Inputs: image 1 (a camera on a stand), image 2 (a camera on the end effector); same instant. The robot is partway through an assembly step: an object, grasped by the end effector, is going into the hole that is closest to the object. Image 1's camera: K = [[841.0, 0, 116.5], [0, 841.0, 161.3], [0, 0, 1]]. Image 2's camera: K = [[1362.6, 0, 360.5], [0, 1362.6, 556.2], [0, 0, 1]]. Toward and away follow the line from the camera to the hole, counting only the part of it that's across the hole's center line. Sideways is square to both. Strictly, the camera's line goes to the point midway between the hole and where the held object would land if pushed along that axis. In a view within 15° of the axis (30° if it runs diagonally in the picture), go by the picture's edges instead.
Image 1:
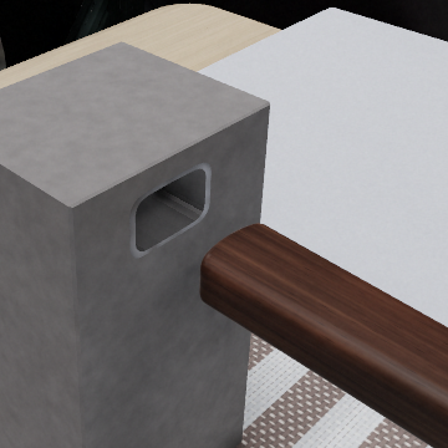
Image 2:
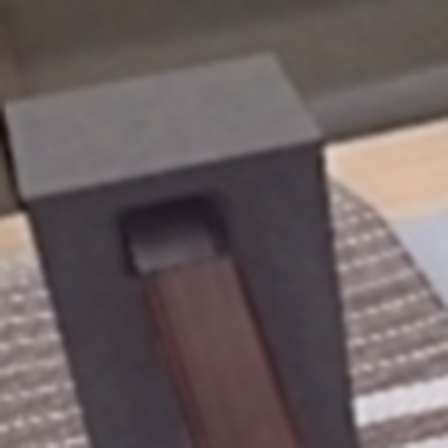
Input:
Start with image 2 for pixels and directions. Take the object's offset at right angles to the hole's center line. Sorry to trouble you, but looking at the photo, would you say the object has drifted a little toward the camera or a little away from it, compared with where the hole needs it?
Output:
away
